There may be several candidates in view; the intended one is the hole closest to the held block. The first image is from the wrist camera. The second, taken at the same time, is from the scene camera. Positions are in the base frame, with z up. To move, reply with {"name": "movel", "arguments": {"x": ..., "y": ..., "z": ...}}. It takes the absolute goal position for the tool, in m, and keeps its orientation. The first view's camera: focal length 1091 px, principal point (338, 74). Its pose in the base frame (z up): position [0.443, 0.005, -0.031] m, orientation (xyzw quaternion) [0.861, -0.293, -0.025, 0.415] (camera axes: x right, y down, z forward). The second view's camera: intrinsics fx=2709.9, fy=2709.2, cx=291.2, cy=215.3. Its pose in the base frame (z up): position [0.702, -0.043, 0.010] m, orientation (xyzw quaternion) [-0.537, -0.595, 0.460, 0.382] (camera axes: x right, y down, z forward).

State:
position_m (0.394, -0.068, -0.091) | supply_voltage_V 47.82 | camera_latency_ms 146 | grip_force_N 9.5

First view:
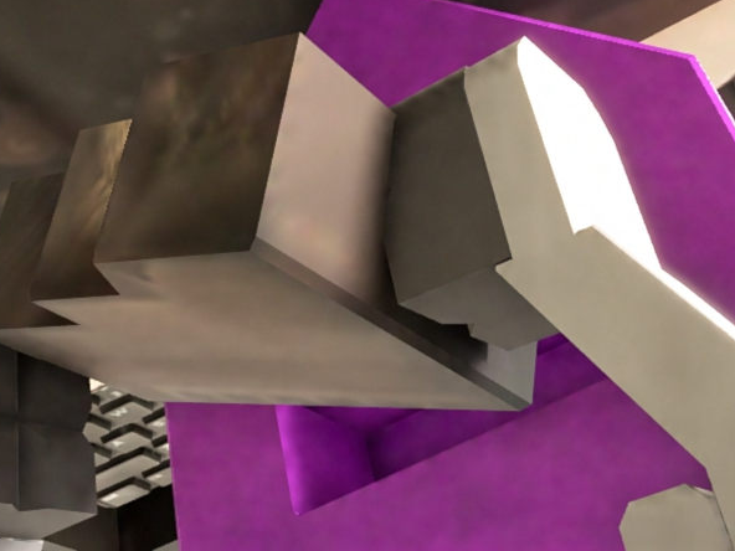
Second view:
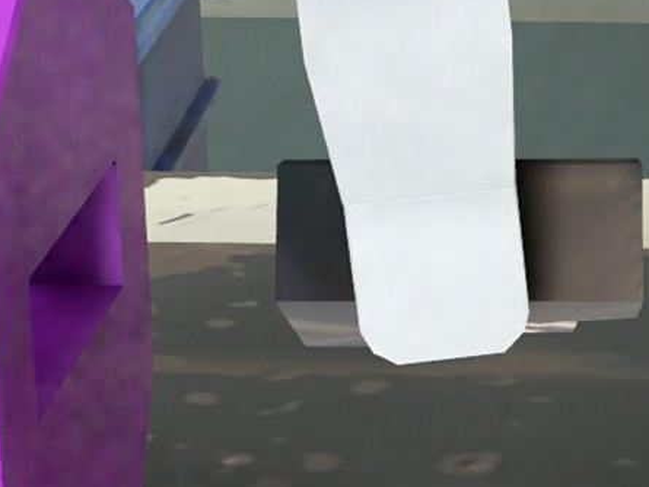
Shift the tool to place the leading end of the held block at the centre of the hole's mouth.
{"name": "movel", "arguments": {"x": 0.396, "y": -0.094, "z": -0.093}}
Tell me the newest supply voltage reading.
47.82 V
